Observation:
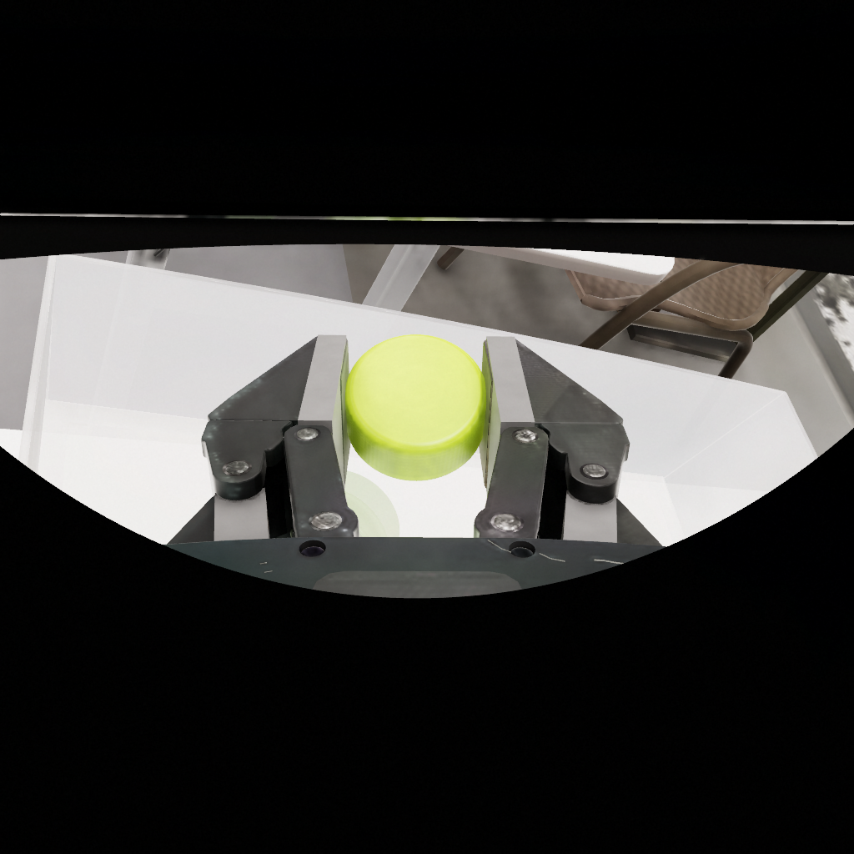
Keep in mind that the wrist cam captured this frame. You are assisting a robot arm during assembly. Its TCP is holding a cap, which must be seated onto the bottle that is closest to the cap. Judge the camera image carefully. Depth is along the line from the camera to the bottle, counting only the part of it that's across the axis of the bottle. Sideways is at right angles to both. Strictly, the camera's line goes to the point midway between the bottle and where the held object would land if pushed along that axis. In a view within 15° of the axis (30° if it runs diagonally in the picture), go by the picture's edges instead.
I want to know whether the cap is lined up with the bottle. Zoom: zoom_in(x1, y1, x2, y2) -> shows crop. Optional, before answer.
zoom_in(220, 270, 580, 630)
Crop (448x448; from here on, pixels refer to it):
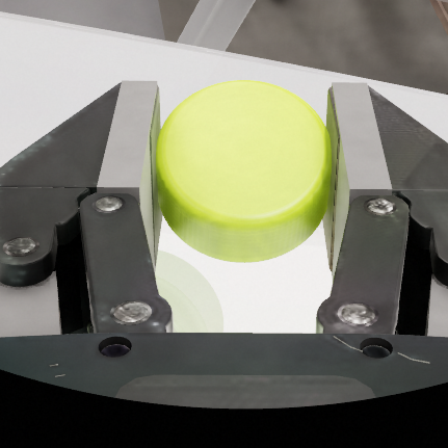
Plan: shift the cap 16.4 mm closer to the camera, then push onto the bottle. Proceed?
Not yet. Swing the cap's top 17.3° right and 17.3° farther from the camera, pivoting on its lower end. Then make that move, and push it straight on.
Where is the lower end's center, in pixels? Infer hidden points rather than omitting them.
[243, 186]
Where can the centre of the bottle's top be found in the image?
[157, 309]
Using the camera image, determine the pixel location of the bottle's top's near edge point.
[121, 360]
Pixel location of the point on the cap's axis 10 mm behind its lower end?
[244, 154]
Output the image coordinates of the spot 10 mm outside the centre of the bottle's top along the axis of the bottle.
[178, 281]
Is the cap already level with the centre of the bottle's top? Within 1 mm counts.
No
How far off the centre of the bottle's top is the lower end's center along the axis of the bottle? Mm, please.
21.4 mm
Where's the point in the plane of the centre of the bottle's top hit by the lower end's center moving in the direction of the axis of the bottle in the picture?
[197, 250]
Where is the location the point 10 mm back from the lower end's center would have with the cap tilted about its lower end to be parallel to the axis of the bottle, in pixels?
[268, 152]
